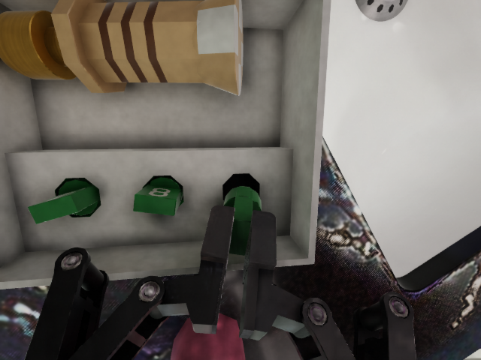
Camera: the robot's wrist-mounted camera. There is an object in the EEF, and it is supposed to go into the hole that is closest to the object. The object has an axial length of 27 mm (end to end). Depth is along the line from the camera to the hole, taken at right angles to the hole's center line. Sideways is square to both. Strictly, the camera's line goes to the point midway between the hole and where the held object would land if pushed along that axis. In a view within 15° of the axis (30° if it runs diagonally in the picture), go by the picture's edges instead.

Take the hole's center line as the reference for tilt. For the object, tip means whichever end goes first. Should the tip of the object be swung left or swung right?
It should be swung left.
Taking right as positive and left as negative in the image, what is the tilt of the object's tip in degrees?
16°
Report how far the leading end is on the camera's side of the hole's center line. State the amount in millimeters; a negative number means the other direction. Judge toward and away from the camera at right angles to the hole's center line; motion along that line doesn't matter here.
-2.4
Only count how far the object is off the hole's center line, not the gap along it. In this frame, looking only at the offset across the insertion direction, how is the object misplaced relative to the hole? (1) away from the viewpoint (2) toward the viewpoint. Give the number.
1
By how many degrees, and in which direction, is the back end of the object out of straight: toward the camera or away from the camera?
8°, away from the camera
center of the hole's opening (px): [241, 192]
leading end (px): [243, 199]
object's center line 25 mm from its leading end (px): [239, 234]
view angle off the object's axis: 31°
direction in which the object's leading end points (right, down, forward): [0.06, -0.43, 0.90]
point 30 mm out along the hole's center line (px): [252, 212]
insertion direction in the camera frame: [-0.13, -0.19, 0.97]
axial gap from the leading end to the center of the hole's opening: 4.3 mm
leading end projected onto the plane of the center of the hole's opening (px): [241, 197]
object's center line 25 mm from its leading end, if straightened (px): [252, 219]
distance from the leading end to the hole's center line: 2.6 mm
